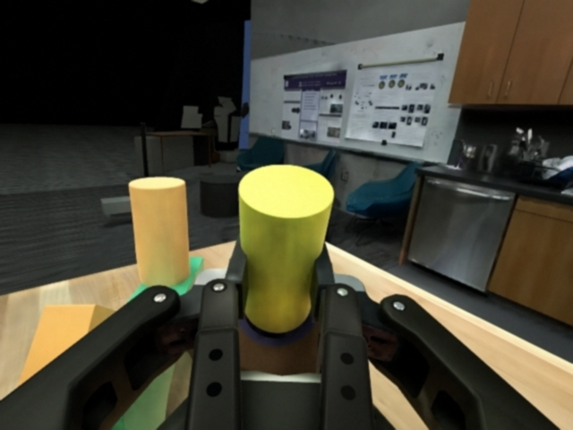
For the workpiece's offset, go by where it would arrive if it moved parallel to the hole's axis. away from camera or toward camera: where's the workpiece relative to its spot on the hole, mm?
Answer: toward camera, 2.6 mm

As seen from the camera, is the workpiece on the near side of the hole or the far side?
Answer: near

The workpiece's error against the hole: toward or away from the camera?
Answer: Toward

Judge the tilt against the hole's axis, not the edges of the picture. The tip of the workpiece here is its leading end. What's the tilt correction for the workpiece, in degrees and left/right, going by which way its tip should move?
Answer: 8° right
